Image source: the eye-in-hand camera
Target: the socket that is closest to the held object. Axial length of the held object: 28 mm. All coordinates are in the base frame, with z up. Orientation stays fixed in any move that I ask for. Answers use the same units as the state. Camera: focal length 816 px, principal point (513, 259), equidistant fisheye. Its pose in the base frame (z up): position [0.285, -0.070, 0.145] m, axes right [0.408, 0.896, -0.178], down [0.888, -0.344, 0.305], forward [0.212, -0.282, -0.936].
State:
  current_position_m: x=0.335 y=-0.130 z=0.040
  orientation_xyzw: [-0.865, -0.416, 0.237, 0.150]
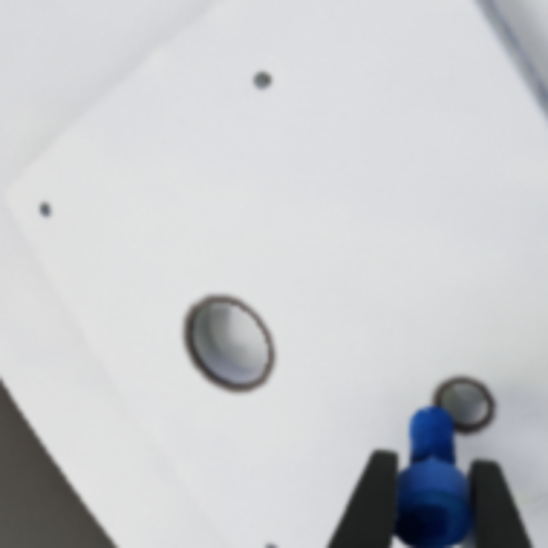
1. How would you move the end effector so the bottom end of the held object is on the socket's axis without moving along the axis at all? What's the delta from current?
x=0.002 y=0.003 z=0.000
